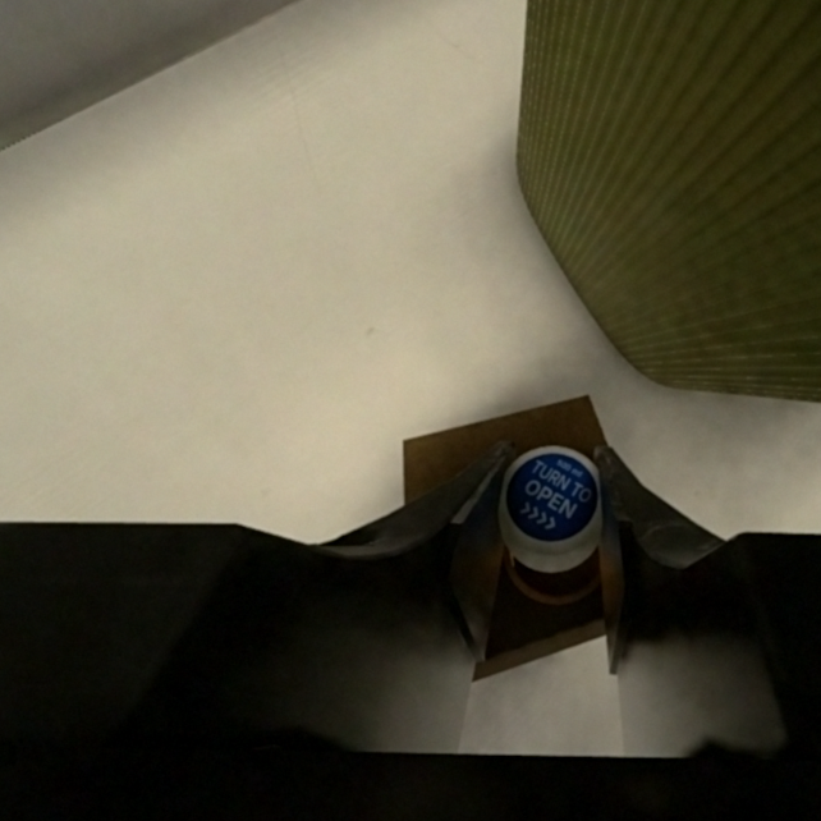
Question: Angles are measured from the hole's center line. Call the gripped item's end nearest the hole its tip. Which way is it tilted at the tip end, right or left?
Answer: left

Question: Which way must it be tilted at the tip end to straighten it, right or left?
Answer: right

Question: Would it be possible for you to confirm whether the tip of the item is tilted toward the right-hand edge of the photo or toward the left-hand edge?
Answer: It is tilted toward the left-hand edge.

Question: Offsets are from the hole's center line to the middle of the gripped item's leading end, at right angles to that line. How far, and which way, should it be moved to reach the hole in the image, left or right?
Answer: 0.7 mm right

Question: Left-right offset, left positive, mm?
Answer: 0.7 mm

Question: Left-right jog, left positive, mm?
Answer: -0.7 mm
